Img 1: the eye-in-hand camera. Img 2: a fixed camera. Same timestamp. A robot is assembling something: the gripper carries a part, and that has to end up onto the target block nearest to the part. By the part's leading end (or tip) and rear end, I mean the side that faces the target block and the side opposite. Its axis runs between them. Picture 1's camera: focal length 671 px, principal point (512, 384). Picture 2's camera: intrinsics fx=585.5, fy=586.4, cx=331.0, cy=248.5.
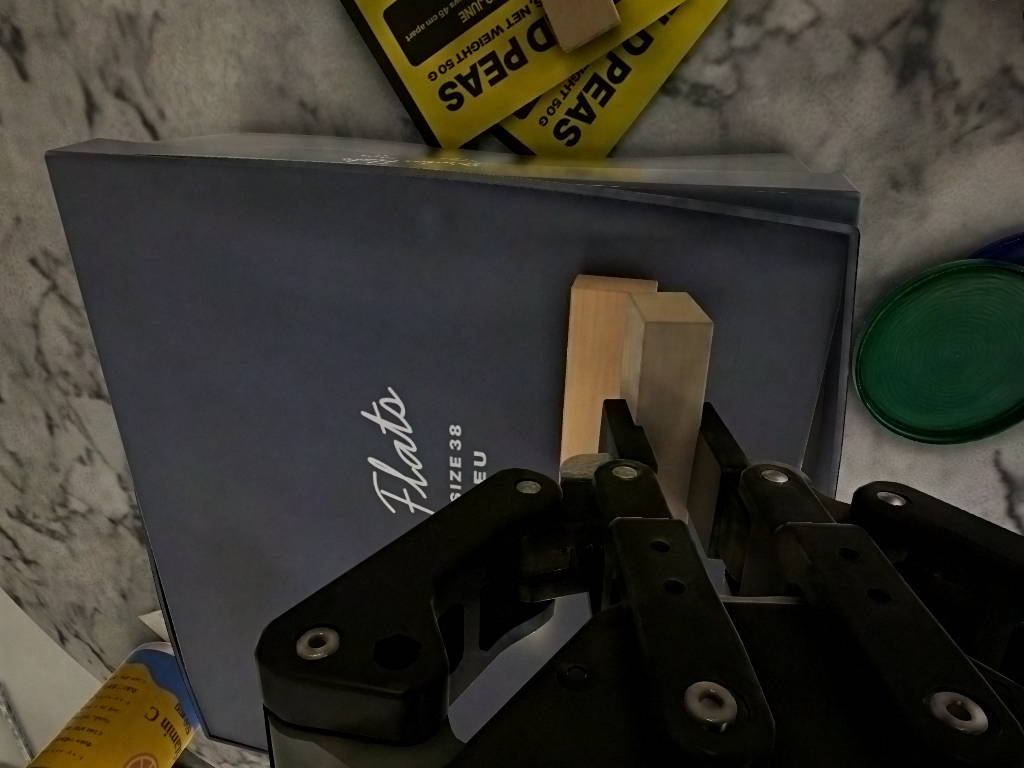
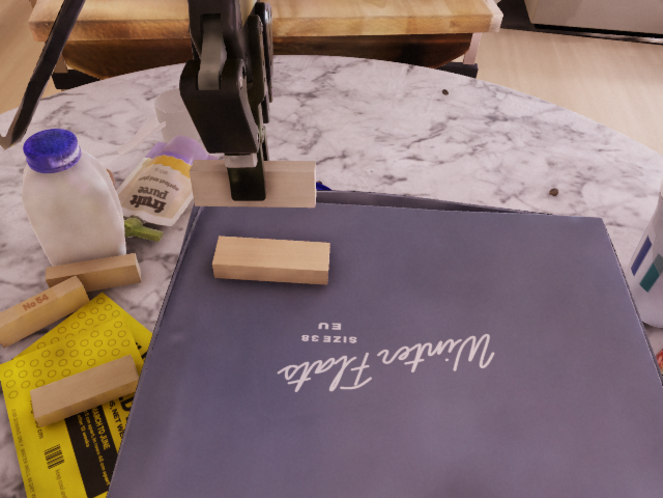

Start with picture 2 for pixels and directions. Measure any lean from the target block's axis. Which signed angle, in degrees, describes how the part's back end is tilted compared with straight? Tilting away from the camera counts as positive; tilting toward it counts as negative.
+12°
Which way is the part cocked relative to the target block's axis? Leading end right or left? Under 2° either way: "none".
none
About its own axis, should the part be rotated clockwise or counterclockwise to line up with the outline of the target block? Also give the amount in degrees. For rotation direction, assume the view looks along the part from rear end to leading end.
clockwise, 1°
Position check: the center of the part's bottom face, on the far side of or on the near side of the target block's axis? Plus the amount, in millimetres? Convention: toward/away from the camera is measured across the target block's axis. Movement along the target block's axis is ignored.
far side, 15 mm
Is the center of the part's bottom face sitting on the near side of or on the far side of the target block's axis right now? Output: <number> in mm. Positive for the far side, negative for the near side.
15
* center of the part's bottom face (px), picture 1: (644, 430)
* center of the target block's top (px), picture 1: (602, 403)
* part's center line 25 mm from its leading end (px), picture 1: (662, 478)
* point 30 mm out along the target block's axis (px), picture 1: (592, 450)
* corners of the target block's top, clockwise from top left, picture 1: (569, 285), (658, 293), (632, 507), (556, 496)
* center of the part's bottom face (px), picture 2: (256, 201)
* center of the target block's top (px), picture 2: (272, 253)
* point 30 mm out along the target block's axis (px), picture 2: (270, 221)
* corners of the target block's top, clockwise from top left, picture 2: (218, 235), (330, 242), (328, 271), (211, 264)
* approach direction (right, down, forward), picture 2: [-0.04, 0.67, 0.74]
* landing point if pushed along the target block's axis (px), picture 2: (259, 237)
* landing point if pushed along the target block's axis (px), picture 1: (649, 378)
